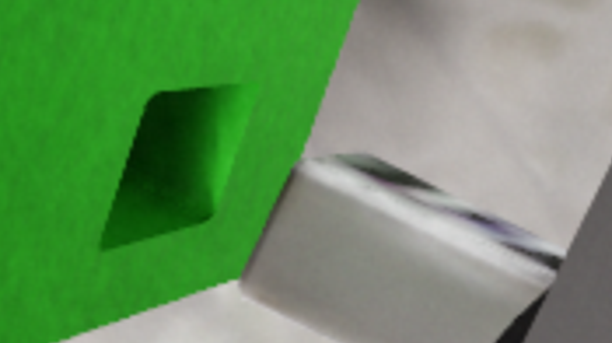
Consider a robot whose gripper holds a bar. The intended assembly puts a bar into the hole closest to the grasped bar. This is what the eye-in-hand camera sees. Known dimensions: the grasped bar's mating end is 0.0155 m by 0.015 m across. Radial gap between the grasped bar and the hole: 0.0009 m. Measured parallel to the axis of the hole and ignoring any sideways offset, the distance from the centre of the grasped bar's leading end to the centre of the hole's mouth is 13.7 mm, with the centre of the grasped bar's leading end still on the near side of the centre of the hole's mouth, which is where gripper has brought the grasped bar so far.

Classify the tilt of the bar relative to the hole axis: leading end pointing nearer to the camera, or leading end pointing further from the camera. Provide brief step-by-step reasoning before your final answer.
If it were straight, the bar would be seen about 66° from end-on
It's seen about 73° from end-on
Its back end leans 73 - 66 = 7° further from the camera, so its leading end points nearer to the camera
So: nearer

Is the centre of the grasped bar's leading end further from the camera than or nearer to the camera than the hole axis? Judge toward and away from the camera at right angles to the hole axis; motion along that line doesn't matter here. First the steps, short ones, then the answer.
Leading end at (296, 216), hole at (183, 162)
Gap along the axis ≈ 13.7 mm
Pushed straight in, it lands at (170, 154)
Its miss has a component of 15.5 px nearer to the camera
Scale that way ≈ 5.49 px/mm
Offset = 15.5 / 5.49 = 2.8 mm
So: nearer

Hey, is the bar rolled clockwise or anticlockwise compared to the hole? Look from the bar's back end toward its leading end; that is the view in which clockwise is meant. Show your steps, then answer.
Across its leading end, its midline runs from (265, 283) to (328, 148)
Matched to the hole, that would run from (269, 281) to (324, 149)
So it's rolled about 8° clockwise
So: clockwise

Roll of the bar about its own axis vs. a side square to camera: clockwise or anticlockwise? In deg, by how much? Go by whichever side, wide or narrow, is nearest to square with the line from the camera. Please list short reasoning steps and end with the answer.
Across its leading end, its midline runs from (265, 283) to (328, 148)
Square to the camera, that would run from (256, 284) to (335, 149)
So it's rolled about 16° anticlockwise
So: 16° anticlockwise
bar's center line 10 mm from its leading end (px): (392, 262)
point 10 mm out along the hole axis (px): (273, 206)
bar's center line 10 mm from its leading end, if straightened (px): (388, 261)
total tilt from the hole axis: 7°
